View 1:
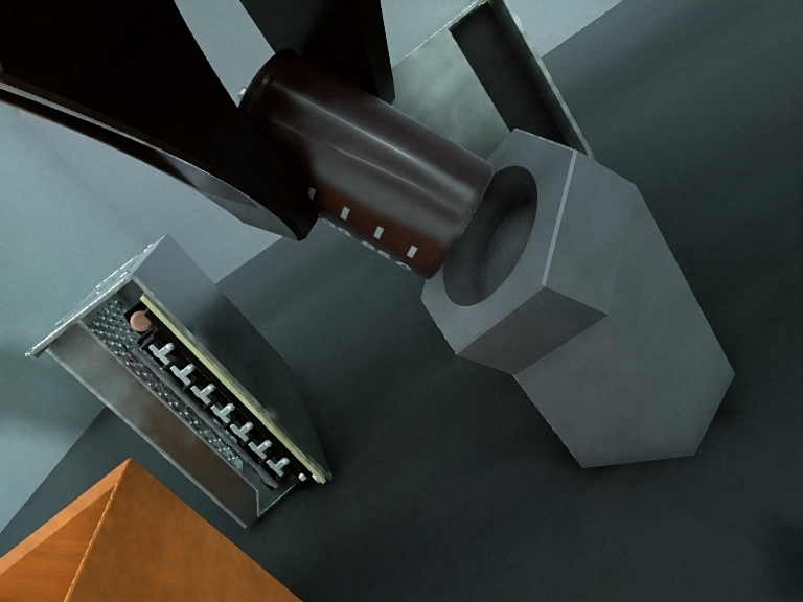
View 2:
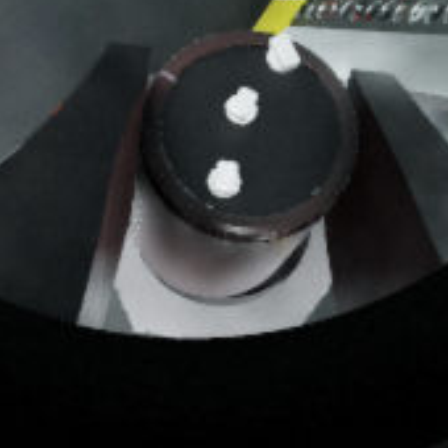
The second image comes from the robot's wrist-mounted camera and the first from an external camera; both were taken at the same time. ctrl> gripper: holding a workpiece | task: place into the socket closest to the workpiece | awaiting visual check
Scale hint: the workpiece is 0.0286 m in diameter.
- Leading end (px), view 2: [212, 219]
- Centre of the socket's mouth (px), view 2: [220, 216]
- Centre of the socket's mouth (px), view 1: [485, 235]
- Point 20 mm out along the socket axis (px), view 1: [409, 200]
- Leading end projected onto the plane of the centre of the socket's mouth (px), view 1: [485, 236]
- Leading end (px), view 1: [462, 225]
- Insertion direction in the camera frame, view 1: [0.86, 0.33, 0.40]
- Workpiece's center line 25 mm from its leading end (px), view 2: [229, 181]
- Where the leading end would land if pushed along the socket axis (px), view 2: [218, 217]
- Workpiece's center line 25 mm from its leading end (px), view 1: [362, 168]
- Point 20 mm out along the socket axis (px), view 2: [200, 224]
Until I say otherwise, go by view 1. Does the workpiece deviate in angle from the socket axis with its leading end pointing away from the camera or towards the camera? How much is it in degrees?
22.8° towards
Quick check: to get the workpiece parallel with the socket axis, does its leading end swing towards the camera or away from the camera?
Away
